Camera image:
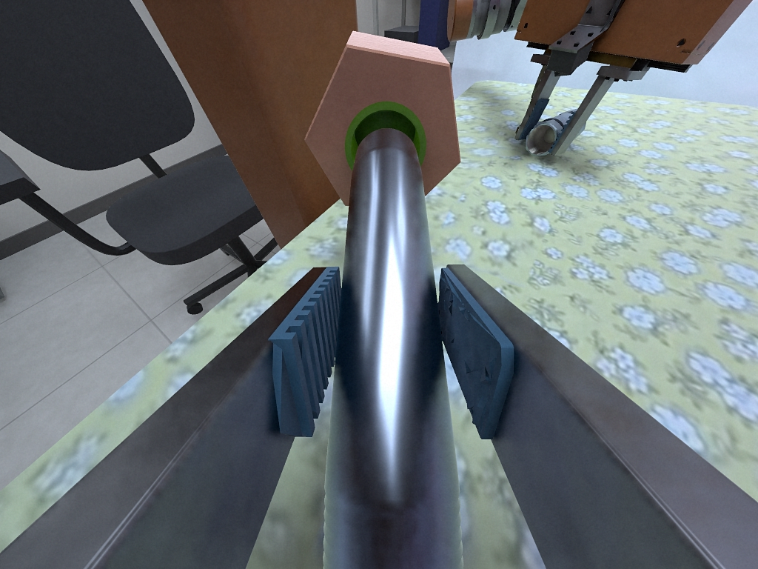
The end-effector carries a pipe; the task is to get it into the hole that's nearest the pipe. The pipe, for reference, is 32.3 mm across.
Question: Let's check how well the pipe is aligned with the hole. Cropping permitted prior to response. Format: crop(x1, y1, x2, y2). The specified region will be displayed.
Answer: crop(120, 30, 570, 480)
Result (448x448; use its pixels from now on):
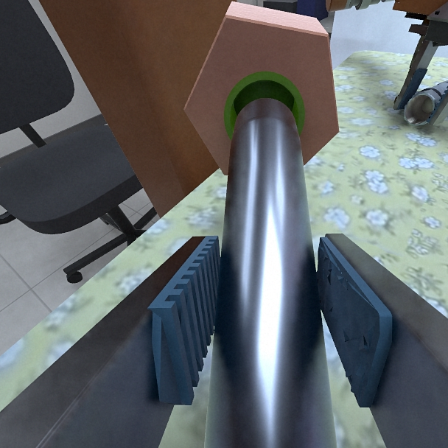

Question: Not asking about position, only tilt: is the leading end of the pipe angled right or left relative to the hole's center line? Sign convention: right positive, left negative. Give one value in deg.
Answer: +1

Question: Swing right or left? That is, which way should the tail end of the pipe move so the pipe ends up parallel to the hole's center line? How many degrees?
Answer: right, 1°

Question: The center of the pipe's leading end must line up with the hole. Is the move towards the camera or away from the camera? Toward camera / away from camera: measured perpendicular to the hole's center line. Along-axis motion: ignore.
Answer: away

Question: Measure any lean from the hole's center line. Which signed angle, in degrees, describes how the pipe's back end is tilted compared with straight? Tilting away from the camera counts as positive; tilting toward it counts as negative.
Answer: +9°

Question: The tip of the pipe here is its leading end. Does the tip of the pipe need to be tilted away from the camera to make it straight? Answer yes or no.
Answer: yes
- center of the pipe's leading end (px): [265, 128]
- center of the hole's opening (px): [264, 121]
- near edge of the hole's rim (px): [262, 79]
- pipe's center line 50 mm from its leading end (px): [266, 209]
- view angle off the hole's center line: 24°
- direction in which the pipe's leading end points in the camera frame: [0.00, -0.90, 0.44]
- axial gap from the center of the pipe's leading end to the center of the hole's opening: 11 mm
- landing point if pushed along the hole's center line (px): [264, 117]
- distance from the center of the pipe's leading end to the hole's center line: 2 mm
